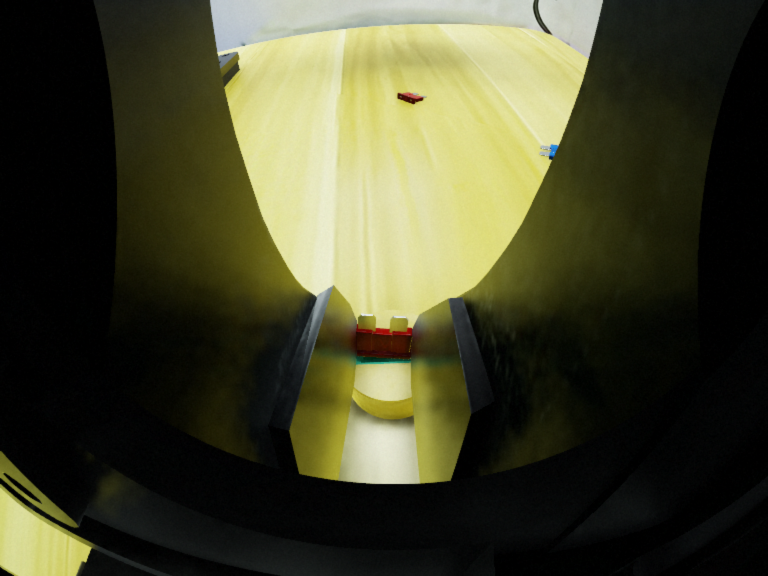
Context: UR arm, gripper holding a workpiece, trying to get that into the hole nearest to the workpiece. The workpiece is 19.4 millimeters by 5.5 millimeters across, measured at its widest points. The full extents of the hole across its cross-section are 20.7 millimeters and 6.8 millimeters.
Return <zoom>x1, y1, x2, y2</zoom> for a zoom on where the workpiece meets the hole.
<zoom>310, 270, 460, 420</zoom>
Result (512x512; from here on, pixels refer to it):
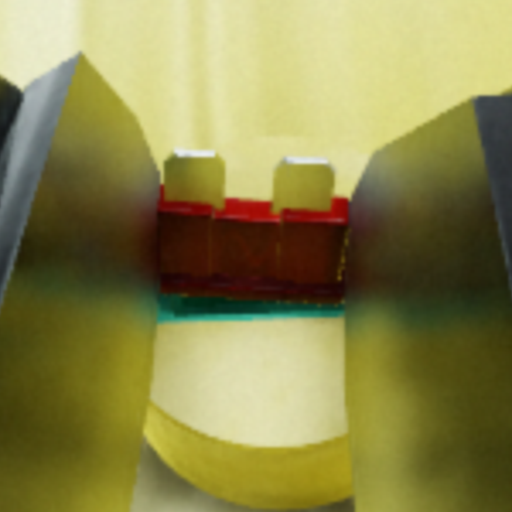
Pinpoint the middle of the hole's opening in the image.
(277, 281)
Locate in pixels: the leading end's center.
(243, 276)
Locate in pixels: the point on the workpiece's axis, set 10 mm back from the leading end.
(246, 218)
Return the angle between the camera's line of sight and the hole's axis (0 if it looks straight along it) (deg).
27
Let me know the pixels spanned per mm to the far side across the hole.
9.2
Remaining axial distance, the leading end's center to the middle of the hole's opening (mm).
2 mm
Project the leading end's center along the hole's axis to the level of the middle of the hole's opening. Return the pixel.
(244, 285)
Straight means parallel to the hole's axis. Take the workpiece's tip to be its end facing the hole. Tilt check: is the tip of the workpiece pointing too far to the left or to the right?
left
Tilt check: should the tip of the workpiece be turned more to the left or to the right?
right
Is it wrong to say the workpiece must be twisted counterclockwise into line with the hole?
No
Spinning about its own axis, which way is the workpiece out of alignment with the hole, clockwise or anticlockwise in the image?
It's out clockwise.
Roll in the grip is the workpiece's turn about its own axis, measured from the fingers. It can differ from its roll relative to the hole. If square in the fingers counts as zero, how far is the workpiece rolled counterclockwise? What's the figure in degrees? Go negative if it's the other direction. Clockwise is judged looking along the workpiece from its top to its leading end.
-1
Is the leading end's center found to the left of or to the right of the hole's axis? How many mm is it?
3 mm left
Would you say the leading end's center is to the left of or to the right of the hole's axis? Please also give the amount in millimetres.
3 mm left
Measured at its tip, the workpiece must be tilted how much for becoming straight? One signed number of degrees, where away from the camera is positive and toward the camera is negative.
+2°
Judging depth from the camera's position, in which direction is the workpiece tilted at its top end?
Away from the camera's position
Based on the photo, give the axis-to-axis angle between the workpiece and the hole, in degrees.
6
